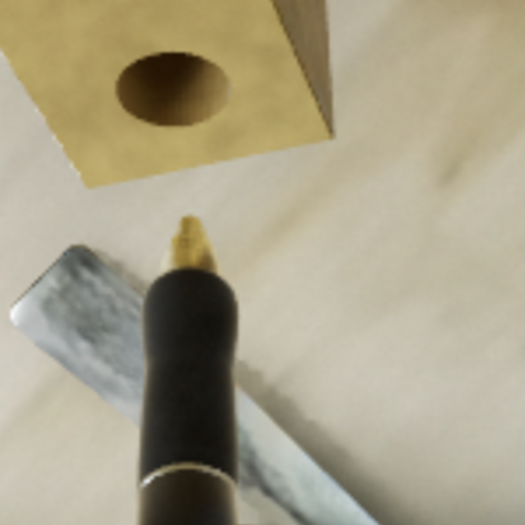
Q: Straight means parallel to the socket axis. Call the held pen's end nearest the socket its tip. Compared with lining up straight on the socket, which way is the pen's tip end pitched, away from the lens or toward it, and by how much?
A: Away from the lens, 12.5°
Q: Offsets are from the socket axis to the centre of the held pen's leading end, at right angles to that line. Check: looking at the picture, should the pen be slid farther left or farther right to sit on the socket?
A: Farther left
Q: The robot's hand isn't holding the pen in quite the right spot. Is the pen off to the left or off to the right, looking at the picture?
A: It's off to the right.
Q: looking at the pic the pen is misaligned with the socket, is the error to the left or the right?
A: to the right
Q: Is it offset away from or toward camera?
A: Away
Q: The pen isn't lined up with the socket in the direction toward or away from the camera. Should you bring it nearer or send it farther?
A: Nearer
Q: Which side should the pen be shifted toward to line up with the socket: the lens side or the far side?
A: the lens side
